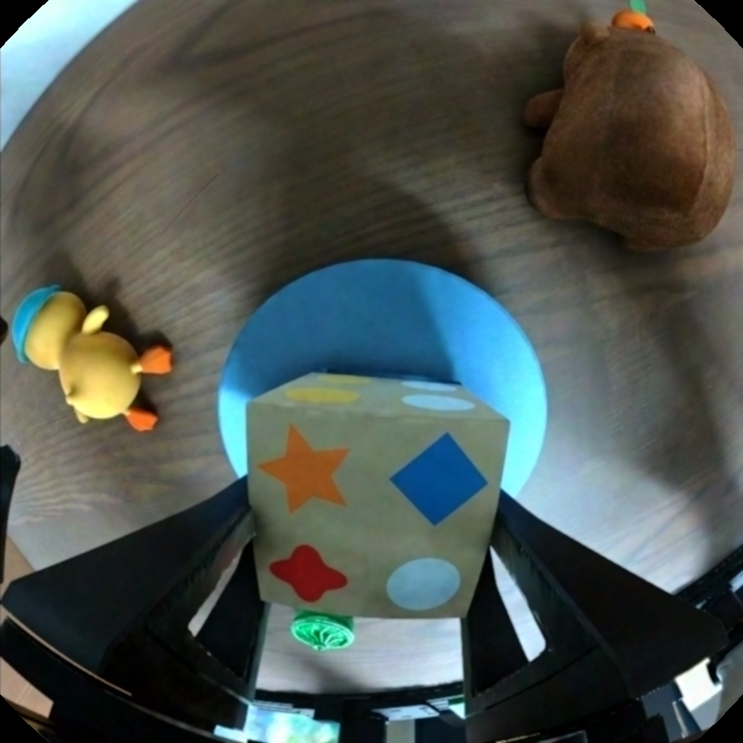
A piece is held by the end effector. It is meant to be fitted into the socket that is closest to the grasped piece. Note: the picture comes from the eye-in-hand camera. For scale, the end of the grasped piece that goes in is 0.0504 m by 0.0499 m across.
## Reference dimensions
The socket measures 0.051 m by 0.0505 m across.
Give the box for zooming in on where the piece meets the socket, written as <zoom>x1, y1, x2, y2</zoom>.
<zoom>190, 290, 600, 700</zoom>
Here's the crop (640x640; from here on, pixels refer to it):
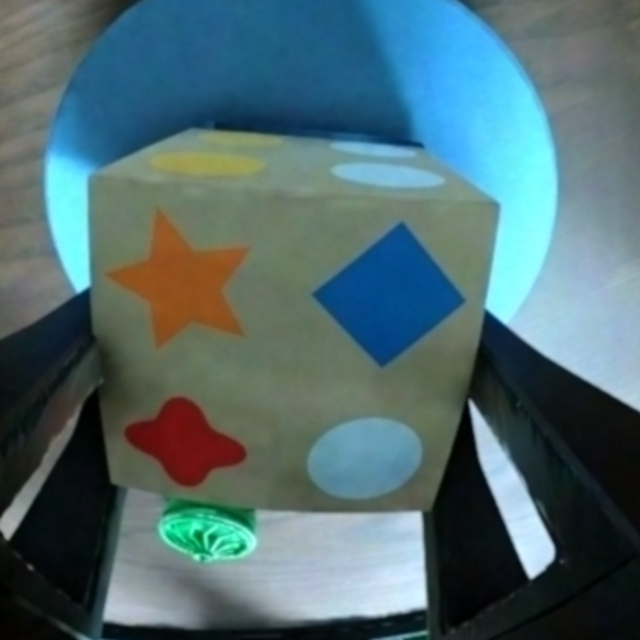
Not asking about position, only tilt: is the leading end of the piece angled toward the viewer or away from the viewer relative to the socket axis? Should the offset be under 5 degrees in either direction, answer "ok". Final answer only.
Away
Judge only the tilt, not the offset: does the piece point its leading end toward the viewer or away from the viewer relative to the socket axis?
Away
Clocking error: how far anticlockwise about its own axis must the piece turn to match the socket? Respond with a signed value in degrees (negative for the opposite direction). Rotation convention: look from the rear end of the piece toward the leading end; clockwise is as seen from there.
-1.3
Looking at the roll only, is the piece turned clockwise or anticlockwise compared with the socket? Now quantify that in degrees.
1.3 degrees anticlockwise
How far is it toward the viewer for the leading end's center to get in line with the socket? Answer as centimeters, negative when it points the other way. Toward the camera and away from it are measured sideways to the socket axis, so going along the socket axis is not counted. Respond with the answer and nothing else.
-0.06
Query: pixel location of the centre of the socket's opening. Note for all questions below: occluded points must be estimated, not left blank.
(297, 236)
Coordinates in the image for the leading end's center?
(295, 250)
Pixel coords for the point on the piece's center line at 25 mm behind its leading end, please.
(290, 300)
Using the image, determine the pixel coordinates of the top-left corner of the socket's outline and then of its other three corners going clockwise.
(189, 115), (428, 141), (386, 331), (186, 309)
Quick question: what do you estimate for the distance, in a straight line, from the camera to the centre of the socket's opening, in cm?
12.0 cm
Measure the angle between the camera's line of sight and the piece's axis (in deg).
19.8
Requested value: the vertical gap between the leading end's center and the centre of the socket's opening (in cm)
0.71
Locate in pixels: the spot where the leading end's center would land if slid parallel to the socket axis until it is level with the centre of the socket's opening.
(296, 234)
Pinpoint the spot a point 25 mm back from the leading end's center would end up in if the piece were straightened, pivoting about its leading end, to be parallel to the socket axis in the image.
(289, 325)
